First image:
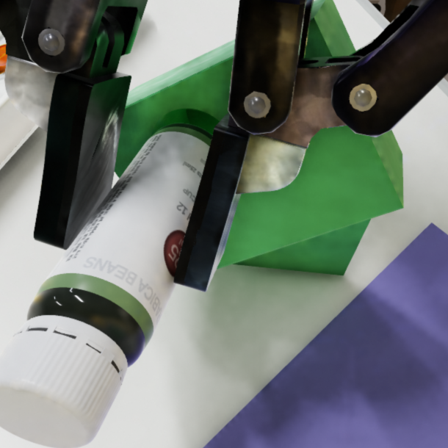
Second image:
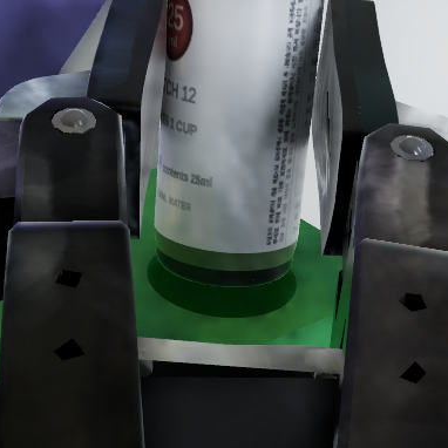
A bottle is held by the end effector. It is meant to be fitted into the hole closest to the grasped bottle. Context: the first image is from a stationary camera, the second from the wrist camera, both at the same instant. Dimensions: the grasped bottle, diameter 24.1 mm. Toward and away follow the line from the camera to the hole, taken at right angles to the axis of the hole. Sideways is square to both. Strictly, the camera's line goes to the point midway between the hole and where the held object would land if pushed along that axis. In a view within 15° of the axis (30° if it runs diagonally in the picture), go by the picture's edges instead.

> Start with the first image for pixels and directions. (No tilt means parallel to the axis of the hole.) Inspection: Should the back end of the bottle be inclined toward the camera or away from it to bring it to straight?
The back end should be inclined 8° toward the camera.
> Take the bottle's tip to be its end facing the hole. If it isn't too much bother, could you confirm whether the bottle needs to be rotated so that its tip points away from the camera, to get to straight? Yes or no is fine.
Yes
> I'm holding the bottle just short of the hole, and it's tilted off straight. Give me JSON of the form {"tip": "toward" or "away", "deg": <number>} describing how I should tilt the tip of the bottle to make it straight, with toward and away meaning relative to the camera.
{"tip": "away", "deg": 8}
